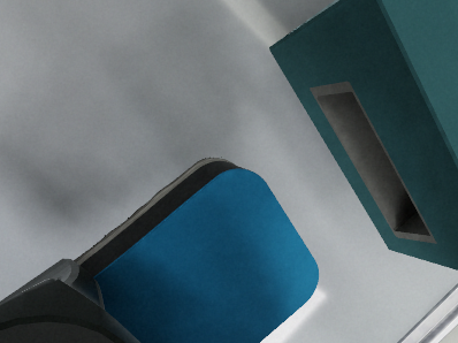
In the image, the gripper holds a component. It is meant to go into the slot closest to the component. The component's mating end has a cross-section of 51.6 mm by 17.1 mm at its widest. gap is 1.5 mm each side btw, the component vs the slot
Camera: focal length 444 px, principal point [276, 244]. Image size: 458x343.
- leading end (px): [281, 215]
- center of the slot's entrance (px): [374, 168]
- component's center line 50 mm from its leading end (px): [144, 327]
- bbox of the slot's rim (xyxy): [316, 92, 428, 235]
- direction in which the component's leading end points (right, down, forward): [0.76, -0.63, 0.17]
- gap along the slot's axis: 33 mm
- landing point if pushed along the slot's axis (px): [362, 148]

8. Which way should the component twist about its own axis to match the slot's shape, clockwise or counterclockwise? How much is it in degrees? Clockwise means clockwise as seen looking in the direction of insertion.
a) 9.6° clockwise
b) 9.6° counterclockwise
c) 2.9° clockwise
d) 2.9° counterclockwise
b

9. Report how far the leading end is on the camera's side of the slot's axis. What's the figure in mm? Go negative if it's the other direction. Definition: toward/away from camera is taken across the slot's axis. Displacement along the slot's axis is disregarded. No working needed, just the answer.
2
